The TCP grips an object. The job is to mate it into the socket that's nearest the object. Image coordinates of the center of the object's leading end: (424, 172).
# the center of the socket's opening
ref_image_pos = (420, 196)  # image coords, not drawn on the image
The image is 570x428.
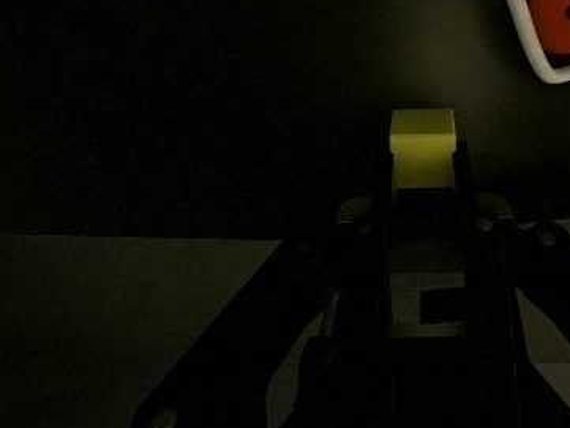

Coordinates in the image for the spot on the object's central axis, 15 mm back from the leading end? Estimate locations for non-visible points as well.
(423, 145)

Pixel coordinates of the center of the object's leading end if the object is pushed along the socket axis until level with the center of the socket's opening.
(424, 183)

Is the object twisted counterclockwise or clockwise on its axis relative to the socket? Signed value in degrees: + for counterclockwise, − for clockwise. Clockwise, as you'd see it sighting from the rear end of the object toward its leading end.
0.0

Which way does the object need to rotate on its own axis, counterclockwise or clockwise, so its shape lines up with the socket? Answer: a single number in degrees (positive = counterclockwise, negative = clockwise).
0.0

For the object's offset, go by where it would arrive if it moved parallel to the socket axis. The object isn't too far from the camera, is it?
Yes, it is.

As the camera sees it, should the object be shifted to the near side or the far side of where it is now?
the near side

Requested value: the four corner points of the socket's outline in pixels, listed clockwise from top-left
(390, 178), (449, 177), (452, 216), (386, 218)

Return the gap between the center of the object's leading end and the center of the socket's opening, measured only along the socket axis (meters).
0.0067

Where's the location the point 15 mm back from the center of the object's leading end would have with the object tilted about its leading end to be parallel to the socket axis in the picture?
(423, 147)

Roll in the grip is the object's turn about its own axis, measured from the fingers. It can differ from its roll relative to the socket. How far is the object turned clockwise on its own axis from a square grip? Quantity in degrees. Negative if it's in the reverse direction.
1.0

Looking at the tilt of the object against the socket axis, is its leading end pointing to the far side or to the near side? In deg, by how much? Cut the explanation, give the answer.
5.7 degrees to the near side

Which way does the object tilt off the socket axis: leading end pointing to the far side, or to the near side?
near side

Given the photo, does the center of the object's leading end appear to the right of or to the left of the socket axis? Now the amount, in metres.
0.0026 m right

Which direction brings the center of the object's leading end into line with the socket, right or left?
left

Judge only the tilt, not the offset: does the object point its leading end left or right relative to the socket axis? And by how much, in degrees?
0.2 degrees left
